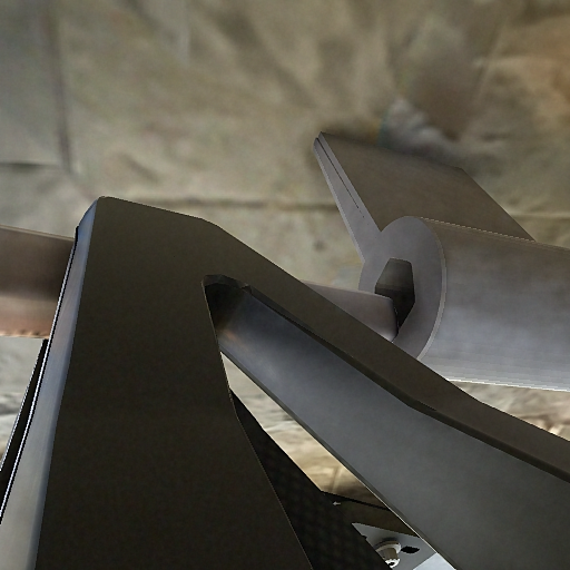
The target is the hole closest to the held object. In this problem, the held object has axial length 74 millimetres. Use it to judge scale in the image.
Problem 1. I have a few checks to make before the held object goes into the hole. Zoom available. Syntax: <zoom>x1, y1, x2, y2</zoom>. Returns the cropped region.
<zoom>260, 220, 480, 440</zoom>
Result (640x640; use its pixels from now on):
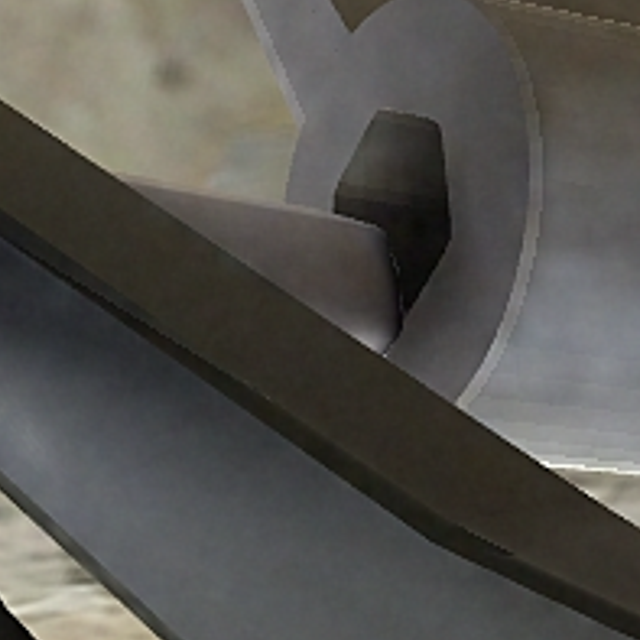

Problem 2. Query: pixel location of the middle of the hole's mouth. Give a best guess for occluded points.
(387, 215)

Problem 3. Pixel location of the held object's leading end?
(334, 302)

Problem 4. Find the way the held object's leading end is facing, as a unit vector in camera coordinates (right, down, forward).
[0.73, 0.12, 0.67]

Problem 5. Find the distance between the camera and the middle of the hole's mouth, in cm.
9.4 cm

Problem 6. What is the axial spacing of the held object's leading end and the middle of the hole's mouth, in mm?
3.8

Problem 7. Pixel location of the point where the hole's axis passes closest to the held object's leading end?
(330, 206)

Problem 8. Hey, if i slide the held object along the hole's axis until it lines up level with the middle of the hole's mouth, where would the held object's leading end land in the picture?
(393, 310)

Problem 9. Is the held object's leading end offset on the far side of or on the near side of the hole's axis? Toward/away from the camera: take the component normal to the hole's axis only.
Near side

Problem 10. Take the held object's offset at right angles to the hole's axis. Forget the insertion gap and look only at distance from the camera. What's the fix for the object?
Move it away from the camera.

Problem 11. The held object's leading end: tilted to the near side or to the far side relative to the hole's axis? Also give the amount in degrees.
23° to the far side
